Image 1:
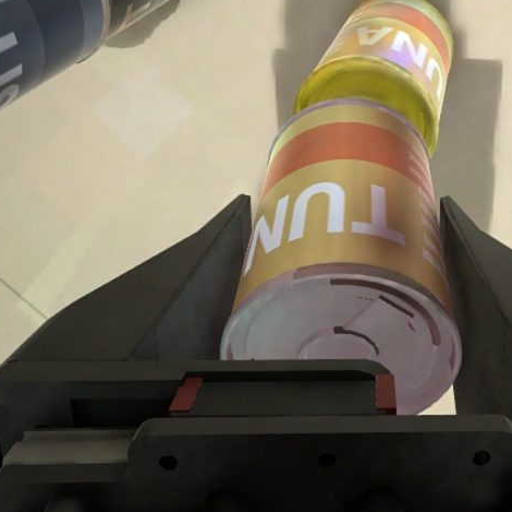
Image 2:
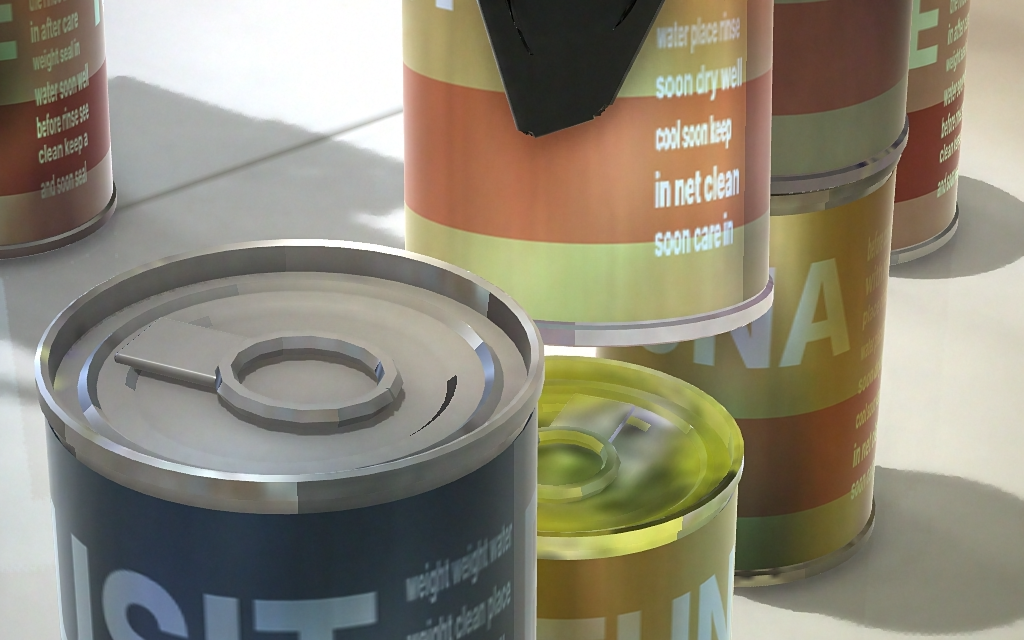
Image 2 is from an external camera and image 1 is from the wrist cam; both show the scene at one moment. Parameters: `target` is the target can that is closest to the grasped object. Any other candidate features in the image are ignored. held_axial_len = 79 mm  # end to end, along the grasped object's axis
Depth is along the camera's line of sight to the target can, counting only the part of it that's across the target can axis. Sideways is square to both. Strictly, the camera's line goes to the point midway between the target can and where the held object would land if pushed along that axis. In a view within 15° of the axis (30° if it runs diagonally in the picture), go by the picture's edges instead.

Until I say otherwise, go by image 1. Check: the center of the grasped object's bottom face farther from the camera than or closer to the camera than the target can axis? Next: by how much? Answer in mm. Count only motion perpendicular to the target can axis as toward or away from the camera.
farther, 3.0 mm
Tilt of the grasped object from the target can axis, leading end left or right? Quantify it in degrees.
left, 11 deg
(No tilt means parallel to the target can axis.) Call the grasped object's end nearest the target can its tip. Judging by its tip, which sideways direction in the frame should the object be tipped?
Right
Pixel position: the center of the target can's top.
[364, 127]
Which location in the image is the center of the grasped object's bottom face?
[349, 170]
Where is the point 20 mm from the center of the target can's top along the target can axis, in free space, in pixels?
[351, 155]
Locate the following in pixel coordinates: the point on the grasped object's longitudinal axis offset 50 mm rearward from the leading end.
[346, 275]
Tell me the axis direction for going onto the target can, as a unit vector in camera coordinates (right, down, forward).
[0.17, -0.54, 0.82]
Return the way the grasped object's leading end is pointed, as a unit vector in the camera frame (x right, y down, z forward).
[-0.03, -0.57, 0.82]
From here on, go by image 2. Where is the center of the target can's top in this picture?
[561, 440]
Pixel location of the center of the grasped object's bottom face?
[586, 296]
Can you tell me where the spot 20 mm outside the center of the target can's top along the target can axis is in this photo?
[564, 319]
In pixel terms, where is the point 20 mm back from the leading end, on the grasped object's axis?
[588, 160]
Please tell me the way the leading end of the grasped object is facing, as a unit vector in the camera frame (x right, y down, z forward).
[-0.01, 0.96, 0.27]
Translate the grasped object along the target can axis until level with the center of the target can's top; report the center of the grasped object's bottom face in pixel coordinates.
[583, 439]
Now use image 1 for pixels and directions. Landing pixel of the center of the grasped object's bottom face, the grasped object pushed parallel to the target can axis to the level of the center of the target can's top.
[364, 135]
